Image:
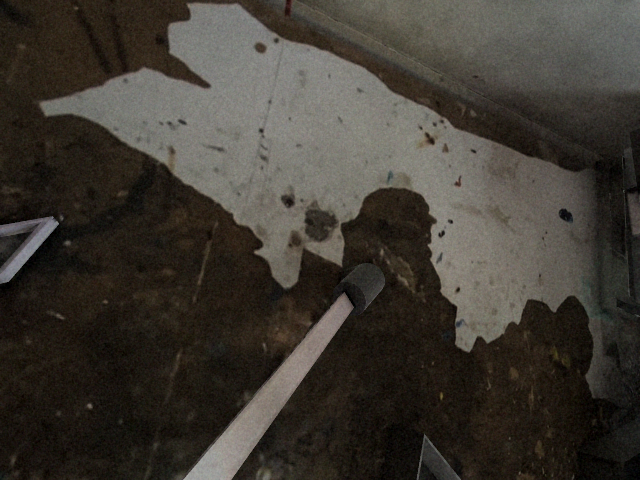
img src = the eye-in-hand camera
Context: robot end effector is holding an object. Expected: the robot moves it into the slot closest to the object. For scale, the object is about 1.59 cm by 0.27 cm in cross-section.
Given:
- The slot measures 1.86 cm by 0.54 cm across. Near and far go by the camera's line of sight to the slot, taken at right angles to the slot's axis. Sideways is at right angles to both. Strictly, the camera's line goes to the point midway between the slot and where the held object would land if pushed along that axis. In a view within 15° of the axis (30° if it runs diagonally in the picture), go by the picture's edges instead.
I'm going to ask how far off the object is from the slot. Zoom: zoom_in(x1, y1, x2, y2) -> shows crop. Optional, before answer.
zoom_in(290, 250, 390, 350)
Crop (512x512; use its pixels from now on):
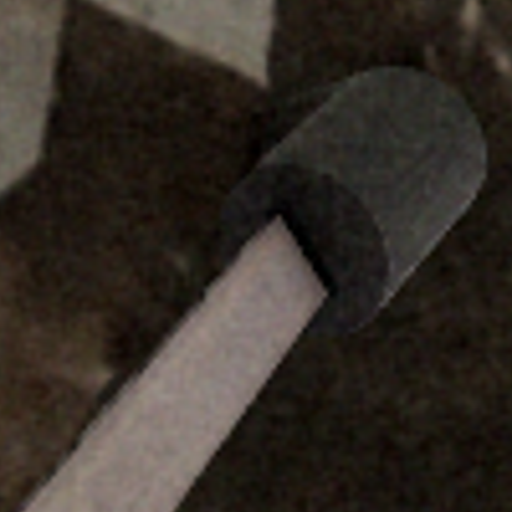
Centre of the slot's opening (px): (301, 251)
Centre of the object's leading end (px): (296, 257)
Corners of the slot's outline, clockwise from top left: (262, 209), (287, 199), (340, 293), (315, 303)
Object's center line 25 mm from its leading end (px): (250, 316)
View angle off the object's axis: 28.4 deg
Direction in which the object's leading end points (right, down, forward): [0.36, -0.22, 0.90]
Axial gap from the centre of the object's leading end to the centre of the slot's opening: 2.2 mm
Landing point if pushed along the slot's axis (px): (302, 252)
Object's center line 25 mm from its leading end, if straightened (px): (232, 323)
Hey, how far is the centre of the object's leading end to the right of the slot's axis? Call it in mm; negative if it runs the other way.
+0.2
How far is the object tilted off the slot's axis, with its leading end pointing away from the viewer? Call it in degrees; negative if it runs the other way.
+7.8
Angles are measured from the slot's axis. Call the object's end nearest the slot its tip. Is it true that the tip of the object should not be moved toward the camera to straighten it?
No
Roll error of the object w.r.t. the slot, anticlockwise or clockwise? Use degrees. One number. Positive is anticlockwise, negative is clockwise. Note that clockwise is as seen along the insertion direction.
+2.5
